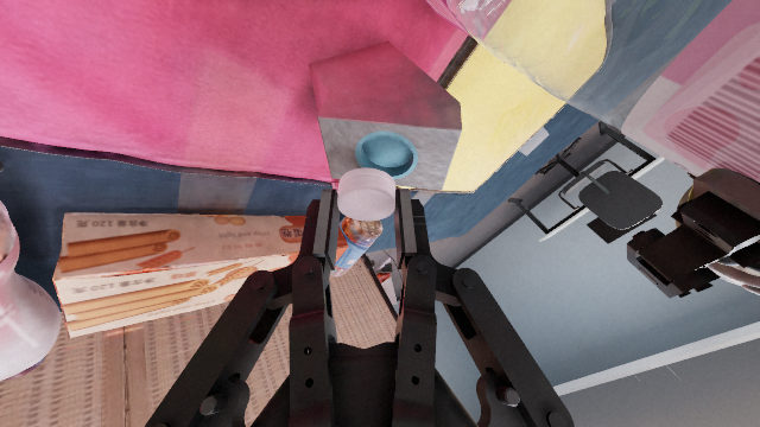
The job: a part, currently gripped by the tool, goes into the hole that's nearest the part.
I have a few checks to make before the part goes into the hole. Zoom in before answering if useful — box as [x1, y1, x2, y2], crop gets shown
[300, 60, 460, 220]
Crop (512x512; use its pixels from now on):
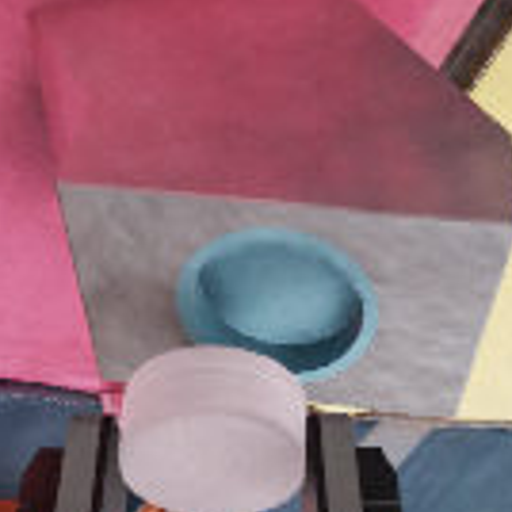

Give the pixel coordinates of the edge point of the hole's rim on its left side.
(189, 294)

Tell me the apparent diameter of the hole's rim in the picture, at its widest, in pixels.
176

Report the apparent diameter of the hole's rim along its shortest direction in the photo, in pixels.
131

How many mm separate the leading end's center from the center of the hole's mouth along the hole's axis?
23 mm

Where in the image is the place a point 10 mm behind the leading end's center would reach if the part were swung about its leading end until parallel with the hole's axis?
(205, 448)

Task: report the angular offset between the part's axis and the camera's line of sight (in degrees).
54

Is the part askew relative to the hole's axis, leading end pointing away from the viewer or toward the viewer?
toward

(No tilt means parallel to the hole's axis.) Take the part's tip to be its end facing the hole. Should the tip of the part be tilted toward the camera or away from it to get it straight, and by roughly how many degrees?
Away from the camera, 3°

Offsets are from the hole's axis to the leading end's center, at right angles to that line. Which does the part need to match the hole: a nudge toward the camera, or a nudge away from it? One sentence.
It needs a nudge toward the camera.

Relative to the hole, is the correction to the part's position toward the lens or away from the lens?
Toward the lens

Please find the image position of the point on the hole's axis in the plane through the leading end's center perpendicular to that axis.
(258, 404)

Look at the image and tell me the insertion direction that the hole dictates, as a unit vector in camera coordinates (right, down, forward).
[0.14, -0.82, 0.56]

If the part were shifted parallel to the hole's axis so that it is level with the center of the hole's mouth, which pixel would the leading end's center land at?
(236, 315)

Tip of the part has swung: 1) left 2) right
1

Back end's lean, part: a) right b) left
a

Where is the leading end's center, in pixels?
(215, 404)

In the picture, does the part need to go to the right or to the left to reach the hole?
It needs to go to the right.

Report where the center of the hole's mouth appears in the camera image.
(275, 313)
